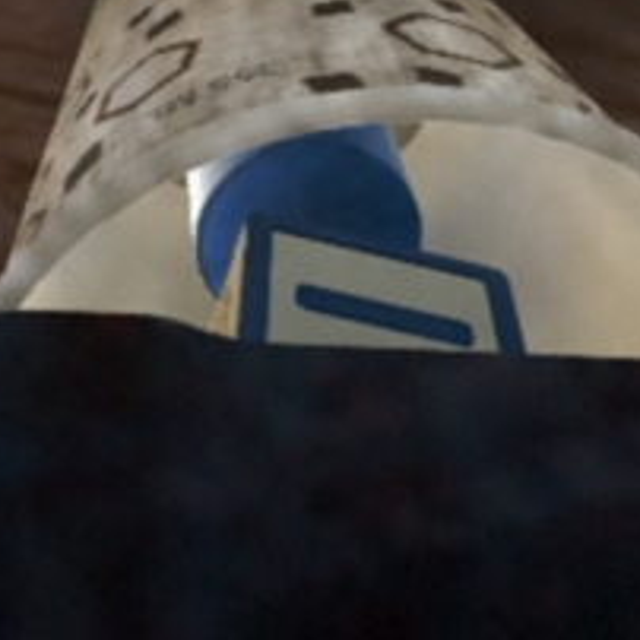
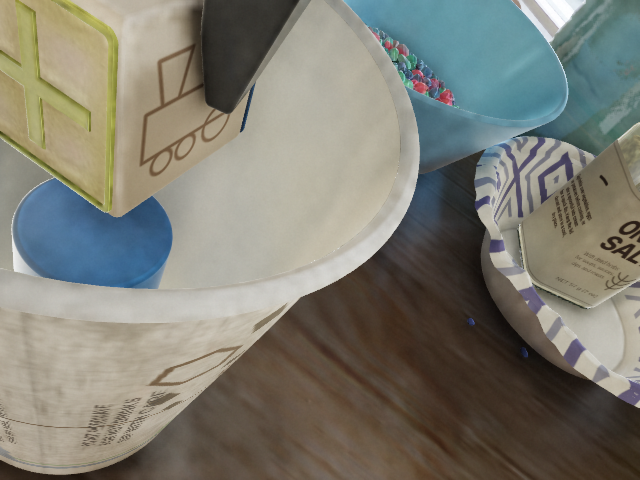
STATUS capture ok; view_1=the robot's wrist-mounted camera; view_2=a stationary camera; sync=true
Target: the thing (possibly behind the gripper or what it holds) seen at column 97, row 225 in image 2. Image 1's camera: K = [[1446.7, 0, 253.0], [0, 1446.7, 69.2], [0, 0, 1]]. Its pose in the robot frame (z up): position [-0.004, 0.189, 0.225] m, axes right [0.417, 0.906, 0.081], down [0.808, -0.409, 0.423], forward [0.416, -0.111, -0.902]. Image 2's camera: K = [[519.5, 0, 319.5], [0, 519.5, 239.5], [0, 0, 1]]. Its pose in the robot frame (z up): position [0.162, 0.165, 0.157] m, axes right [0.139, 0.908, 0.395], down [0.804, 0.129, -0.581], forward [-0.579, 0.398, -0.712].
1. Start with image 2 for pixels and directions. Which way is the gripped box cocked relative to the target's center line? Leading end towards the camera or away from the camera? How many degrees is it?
Towards, 2°
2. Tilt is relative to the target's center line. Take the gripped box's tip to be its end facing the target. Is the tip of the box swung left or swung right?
It's swung right.
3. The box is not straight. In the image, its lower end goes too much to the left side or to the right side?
right
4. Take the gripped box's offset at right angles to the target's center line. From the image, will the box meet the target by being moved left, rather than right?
Yes
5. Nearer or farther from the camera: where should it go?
nearer
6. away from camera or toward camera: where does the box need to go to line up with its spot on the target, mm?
toward camera, 2 mm
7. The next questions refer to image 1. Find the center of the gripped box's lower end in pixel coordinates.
(336, 350)
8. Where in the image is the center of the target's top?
(309, 246)
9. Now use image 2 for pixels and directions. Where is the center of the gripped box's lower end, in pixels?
(117, 128)
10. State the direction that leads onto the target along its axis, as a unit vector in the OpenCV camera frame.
[-0.39, 0.58, 0.71]
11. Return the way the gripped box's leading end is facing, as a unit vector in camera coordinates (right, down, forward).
[-0.30, 0.62, 0.73]
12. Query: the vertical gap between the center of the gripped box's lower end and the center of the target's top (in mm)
25 mm
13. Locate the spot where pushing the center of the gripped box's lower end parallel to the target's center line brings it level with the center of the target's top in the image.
(103, 219)
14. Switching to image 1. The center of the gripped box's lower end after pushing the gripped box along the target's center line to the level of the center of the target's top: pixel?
(310, 233)
